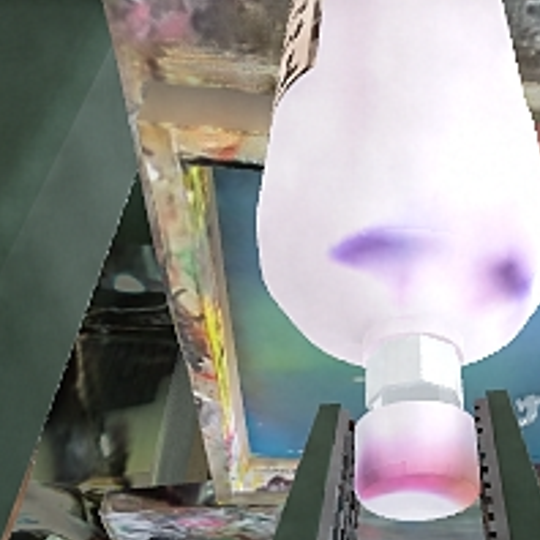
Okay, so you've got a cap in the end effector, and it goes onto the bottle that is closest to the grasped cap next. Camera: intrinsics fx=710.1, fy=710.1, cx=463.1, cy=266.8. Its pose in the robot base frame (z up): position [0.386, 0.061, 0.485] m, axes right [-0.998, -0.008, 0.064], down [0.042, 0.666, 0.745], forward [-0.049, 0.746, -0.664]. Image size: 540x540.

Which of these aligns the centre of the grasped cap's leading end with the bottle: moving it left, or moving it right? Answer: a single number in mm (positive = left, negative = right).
0.3

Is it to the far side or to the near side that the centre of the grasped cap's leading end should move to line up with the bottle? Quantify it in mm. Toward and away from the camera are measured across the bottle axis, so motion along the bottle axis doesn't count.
near side, 1.6 mm

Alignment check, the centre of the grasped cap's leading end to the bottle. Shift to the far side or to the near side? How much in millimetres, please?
near side, 1.6 mm

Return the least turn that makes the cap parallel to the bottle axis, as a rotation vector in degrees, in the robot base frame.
[0, 1, 0]

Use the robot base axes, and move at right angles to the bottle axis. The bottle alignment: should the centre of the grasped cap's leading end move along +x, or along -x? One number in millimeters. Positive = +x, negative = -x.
0.2

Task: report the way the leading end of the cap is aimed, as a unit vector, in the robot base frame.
[0.01, 0.00, -1.00]

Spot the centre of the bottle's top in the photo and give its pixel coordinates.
(414, 406)

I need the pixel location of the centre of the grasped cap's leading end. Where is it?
(416, 431)

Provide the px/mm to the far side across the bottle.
2.3

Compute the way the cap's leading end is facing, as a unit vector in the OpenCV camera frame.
[-0.08, -0.74, 0.66]

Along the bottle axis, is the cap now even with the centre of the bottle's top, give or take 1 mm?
no

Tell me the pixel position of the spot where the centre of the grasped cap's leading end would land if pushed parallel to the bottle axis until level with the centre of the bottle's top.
(416, 410)

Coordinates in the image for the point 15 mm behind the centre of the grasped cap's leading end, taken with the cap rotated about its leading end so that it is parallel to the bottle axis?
(417, 494)

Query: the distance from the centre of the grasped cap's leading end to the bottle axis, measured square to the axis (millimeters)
1.7 mm
